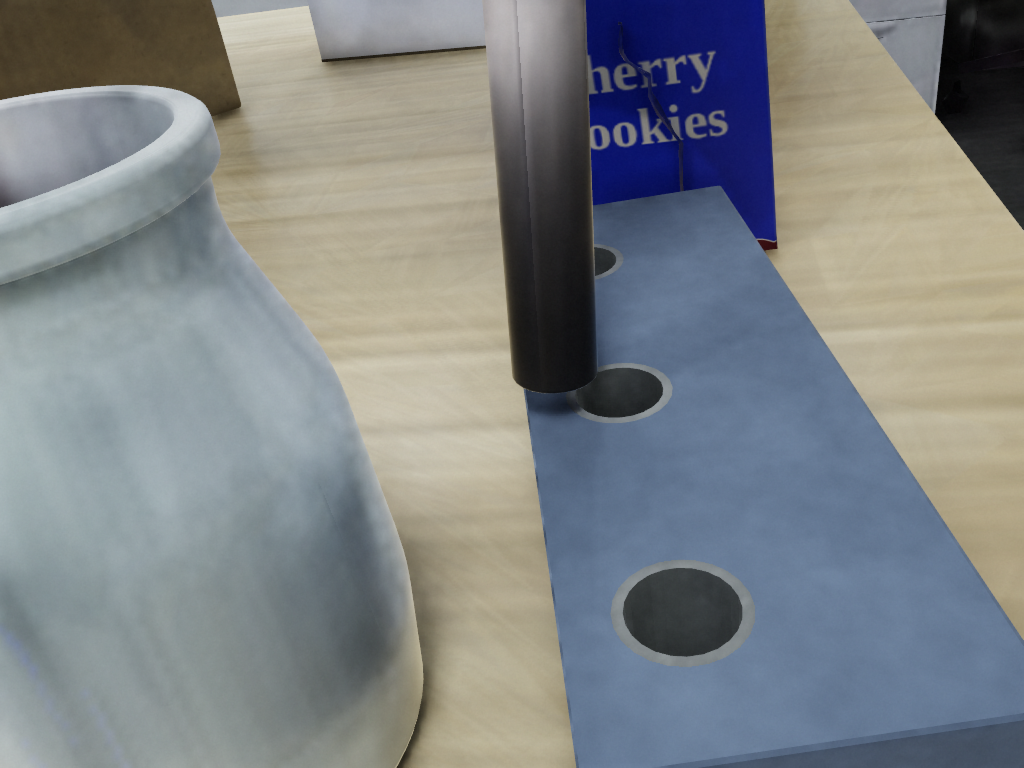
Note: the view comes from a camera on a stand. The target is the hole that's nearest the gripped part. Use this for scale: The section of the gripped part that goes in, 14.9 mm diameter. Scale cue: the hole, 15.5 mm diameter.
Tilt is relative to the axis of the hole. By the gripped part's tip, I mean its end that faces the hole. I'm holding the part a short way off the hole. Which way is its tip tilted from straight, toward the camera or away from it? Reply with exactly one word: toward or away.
toward
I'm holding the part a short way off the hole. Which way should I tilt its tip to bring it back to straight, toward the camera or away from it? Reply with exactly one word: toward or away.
away
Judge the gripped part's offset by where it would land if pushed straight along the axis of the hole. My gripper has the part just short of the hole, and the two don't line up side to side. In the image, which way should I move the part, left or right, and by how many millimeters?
Right, 11 mm
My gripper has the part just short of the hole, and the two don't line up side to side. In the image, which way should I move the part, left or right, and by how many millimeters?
Right, 11 mm
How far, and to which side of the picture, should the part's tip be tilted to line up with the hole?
4.0° to the right
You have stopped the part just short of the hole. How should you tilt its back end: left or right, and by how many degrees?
Left, 4.0°
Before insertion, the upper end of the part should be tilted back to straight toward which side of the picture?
Left
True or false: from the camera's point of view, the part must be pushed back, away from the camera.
True
